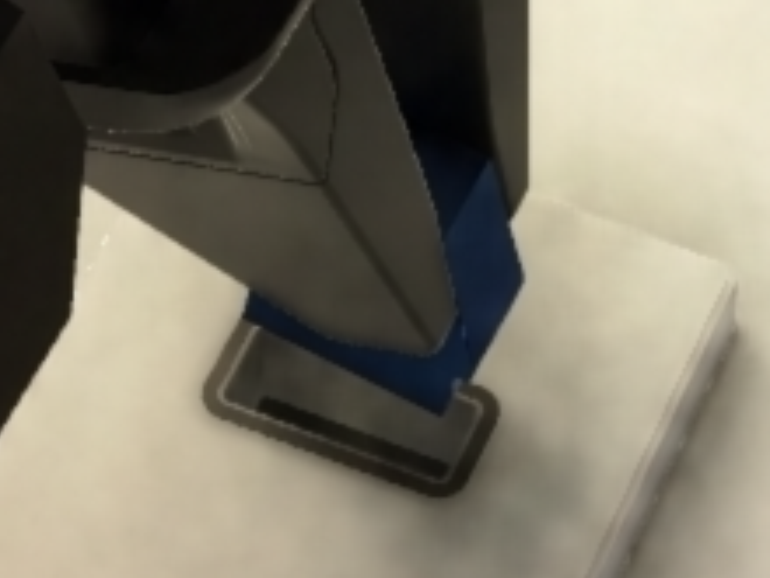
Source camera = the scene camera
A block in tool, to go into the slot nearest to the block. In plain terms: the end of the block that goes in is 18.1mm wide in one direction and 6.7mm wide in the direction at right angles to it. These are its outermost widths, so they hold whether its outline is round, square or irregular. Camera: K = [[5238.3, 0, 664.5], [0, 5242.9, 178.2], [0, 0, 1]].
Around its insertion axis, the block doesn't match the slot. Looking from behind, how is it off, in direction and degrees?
Clockwise by 2°

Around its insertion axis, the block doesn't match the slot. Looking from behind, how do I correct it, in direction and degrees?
Counter-clockwise by 2°

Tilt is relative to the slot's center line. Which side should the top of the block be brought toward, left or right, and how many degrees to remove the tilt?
Left, 9°

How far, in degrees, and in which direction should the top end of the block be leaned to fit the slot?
9° to the left

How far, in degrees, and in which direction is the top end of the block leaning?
9° to the right

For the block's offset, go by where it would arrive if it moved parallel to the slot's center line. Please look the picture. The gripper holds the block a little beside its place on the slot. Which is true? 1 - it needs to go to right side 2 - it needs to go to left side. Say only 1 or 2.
2

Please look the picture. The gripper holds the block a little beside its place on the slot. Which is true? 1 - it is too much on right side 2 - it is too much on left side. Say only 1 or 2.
1

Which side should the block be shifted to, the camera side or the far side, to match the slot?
The camera side, 3 mm.

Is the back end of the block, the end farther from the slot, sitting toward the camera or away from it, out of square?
Toward the camera

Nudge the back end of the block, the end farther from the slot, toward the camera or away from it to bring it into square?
Away from it

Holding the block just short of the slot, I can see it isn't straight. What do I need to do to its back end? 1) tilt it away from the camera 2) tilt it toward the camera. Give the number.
1
